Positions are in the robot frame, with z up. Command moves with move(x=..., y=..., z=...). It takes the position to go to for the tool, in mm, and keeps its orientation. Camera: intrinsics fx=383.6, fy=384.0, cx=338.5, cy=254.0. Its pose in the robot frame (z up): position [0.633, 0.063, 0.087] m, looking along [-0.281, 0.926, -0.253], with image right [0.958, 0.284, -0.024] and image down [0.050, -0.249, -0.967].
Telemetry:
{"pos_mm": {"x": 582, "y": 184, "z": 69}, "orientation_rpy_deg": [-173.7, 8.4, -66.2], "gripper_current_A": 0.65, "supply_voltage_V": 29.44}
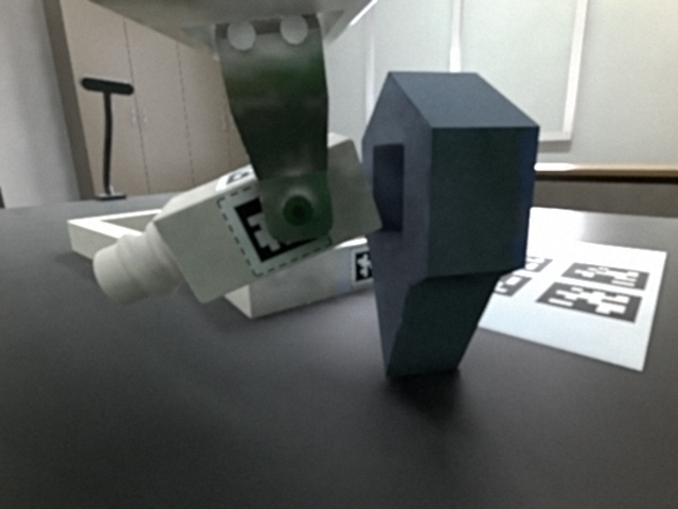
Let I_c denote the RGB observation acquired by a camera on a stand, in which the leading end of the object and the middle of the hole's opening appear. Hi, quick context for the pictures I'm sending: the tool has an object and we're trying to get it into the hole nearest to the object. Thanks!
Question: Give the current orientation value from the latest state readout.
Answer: [-173.7, 8.4, -66.2]
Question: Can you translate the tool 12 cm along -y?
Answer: move(x=582, y=64, z=69)
